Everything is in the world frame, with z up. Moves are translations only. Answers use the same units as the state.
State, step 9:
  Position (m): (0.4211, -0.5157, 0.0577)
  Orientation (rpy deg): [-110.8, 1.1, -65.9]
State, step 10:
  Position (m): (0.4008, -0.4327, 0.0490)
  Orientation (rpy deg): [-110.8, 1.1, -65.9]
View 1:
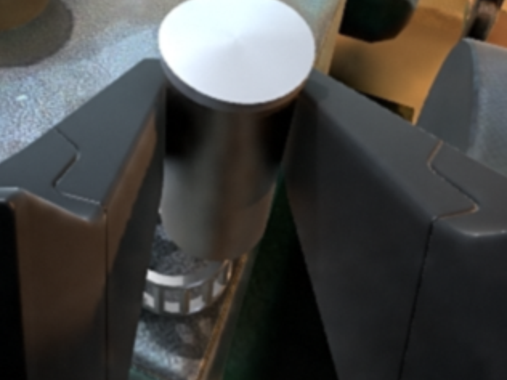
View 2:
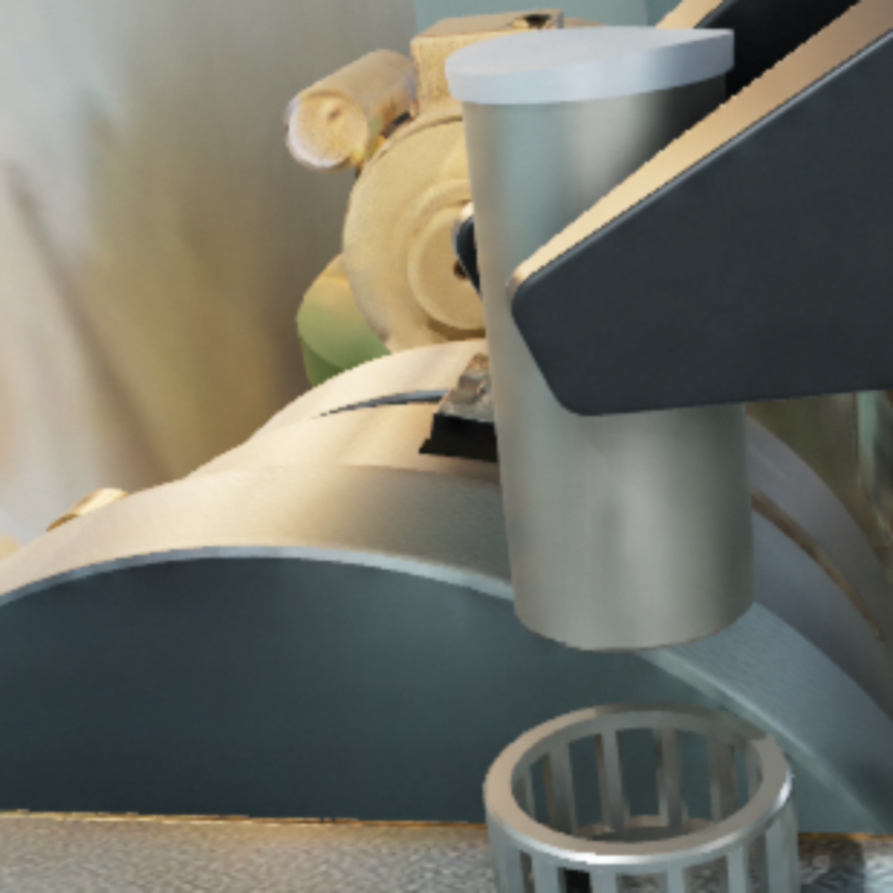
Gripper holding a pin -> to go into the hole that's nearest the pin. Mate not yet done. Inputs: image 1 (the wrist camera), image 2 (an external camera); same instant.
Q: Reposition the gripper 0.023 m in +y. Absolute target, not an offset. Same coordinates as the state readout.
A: (0.4008, -0.4097, 0.0490)
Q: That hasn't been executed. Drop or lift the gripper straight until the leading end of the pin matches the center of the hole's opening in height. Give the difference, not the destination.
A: (0.0000, 0.0000, -0.0115)
